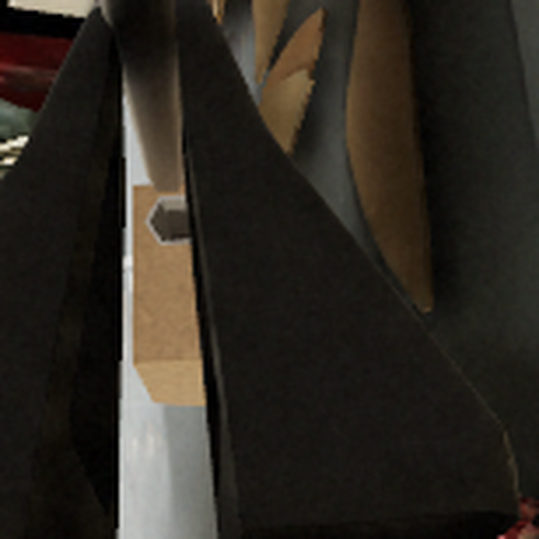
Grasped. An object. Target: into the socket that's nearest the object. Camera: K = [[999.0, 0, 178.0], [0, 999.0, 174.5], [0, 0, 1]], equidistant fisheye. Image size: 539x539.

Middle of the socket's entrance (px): (174, 219)
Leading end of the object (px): (166, 174)
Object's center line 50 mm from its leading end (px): (156, 109)
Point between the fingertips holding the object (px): (148, 28)
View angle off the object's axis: 12°
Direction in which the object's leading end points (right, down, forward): [0.02, 0.21, 0.98]
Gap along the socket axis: 28.8 mm
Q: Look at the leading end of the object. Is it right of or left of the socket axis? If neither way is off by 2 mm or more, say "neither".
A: neither
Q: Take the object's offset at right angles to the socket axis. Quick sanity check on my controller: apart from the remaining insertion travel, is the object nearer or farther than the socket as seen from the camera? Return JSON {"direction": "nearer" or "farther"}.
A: {"direction": "nearer"}
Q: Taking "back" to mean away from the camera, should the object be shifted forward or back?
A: back
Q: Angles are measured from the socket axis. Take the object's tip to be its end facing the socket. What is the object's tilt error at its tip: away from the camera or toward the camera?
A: The tip is off by 17° away from the camera.
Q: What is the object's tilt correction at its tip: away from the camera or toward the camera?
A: The tip needs 17° toward the camera.
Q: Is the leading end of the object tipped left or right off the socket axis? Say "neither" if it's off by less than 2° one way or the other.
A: neither
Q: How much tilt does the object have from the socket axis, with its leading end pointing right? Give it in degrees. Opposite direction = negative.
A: -1
